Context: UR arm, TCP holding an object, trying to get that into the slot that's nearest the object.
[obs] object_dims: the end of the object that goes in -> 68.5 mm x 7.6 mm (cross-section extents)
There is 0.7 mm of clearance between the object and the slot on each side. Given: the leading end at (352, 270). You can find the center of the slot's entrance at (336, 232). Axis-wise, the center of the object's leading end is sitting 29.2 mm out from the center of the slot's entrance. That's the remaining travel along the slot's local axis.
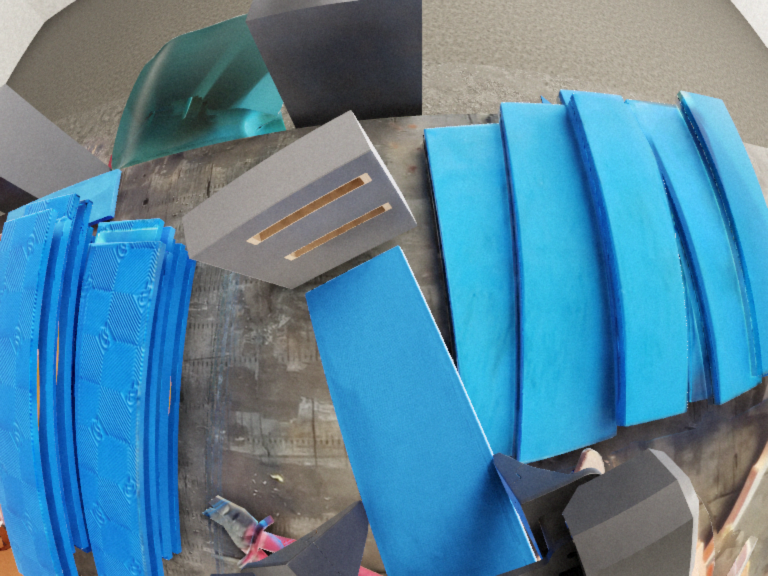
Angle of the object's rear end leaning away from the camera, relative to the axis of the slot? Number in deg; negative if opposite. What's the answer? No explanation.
-10

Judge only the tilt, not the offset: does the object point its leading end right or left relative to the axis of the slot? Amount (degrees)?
right, 3°

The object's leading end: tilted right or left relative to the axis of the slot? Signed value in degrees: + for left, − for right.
-3
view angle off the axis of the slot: 65°
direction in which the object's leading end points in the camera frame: [-0.32, -0.85, 0.41]
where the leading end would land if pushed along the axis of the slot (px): (336, 231)
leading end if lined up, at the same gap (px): (352, 271)
